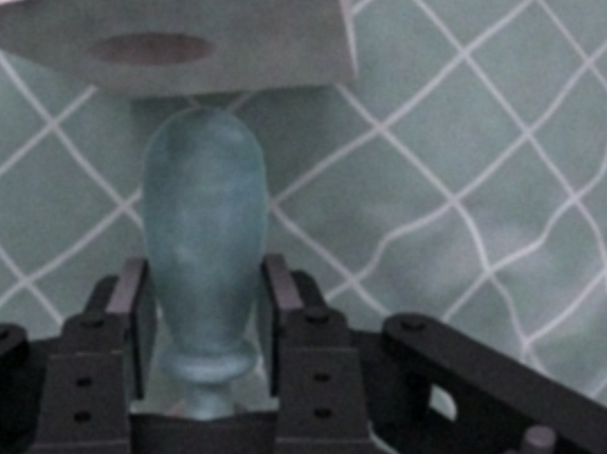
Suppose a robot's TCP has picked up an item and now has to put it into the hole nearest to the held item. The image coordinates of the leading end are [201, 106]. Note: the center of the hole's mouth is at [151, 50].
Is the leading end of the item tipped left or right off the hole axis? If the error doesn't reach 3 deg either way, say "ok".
ok

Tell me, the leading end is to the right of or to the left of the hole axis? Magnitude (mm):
Right, 12.4 mm

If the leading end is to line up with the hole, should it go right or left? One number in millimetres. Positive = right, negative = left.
-12.4

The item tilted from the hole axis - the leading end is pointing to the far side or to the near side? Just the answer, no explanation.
Near side

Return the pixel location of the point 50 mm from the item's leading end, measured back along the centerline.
[206, 301]

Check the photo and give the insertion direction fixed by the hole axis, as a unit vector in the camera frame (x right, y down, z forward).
[-0.02, -1.00, 0.05]

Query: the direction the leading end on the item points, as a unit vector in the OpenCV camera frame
[-0.03, -1.00, -0.06]

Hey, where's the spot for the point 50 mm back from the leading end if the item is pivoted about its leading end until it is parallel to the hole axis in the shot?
[205, 306]

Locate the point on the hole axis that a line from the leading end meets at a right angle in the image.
[151, 106]

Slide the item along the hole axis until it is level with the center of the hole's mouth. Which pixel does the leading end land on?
[200, 51]
